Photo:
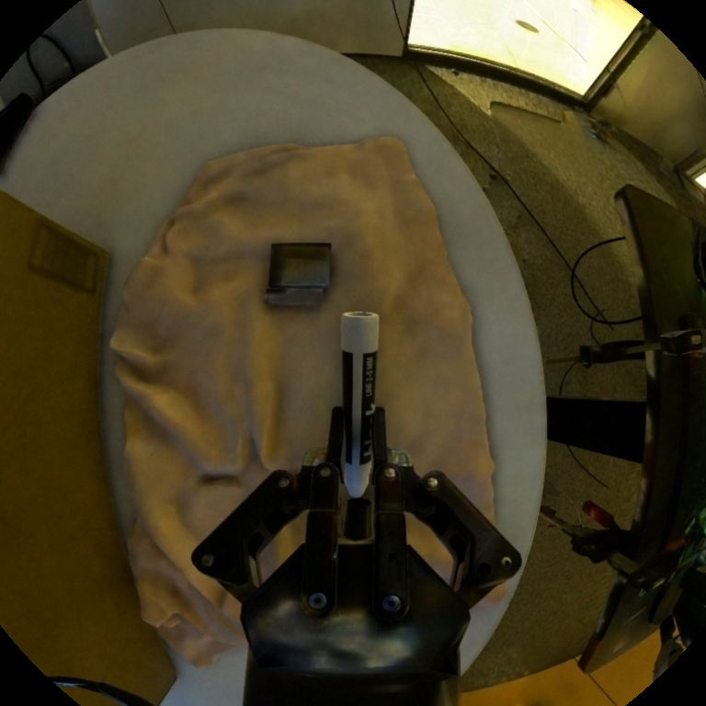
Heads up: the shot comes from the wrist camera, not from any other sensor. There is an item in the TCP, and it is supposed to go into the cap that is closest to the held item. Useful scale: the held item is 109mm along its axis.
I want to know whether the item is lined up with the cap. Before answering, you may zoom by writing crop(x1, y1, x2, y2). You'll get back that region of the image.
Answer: crop(300, 420, 400, 520)
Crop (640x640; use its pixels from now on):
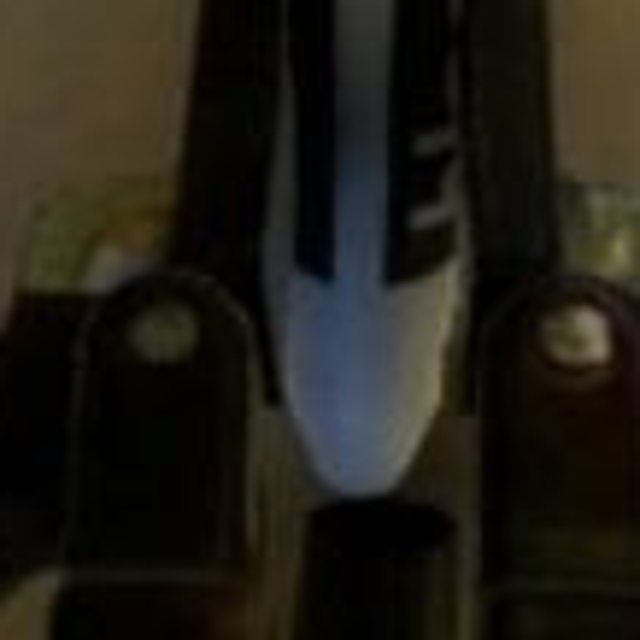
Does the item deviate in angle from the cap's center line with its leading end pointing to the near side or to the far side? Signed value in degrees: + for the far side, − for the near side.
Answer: 22
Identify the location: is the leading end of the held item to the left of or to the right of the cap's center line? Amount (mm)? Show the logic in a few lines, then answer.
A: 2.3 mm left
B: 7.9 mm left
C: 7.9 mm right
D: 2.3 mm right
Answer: Leading end at (361, 467), cap at (381, 524)
Gap along the axis ≈ 6.0 mm
Pushed straight in, it lands at (358, 522)
Its miss has a component of 23.7 px left
Scale that way ≈ 10.29 px/mm
Offset = 23.7 / 10.29 = 2.3 mm
=> A
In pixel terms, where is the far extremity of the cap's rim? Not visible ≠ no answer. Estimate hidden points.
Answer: (382, 498)
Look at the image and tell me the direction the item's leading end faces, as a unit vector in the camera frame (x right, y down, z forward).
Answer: [-0.01, 0.96, 0.27]
